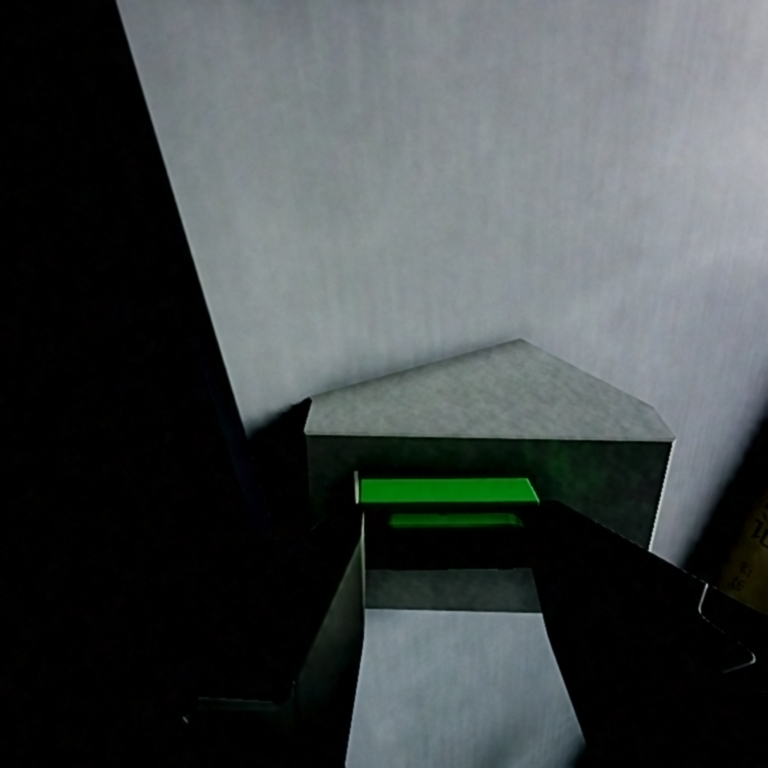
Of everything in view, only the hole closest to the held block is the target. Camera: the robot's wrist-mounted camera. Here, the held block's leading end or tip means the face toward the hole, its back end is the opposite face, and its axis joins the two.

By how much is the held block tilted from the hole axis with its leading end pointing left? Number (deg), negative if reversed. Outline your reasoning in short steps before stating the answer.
Leading end at [444, 510]
10 mm back along its center line: [450, 542]
If it were straight, that would be at [447, 547]
The difference has a component of 3.3 px right
At about 6.23 px/mm, that's 3.3 / 6.23 = 0.5 mm
Its back end leans asin(0.5 / 10) = 3° that way, so its leading end points left
Answer: 3

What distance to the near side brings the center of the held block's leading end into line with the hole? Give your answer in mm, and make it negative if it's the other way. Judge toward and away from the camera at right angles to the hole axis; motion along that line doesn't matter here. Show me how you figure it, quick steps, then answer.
Leading end at [444, 510], hole at [444, 512]
Gap along the axis ≈ 6.7 mm
Pushed straight in, it lands at [442, 488]
Its miss has a component of 24.0 px to the near side
Scale that way ≈ 4.44 px/mm
Offset = 24.0 / 4.44 = 5.4 mm
Answer: -5.4

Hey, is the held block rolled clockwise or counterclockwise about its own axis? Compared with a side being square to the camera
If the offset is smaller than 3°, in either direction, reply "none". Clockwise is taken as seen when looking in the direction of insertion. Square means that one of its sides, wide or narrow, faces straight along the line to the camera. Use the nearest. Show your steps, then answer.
Across its leading end, its midline runs from [360, 510] to [527, 509]
Square to the camera, that would run from [362, 524] to [527, 495]
So it's rolled about 11° clockwise
Answer: clockwise

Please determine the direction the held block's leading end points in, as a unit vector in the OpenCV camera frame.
[-0.01, -0.33, 0.94]
